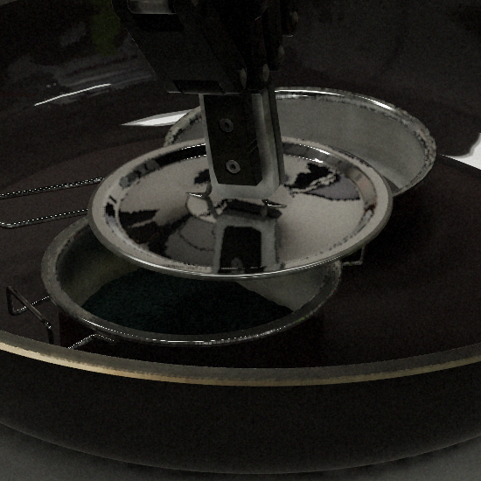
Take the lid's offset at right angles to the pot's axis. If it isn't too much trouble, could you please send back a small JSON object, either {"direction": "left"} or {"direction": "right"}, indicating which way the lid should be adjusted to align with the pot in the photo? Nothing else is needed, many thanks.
{"direction": "left"}
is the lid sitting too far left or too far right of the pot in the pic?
too far right
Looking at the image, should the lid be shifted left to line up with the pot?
Yes
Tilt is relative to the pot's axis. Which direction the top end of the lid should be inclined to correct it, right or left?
It should be inclined to the right.
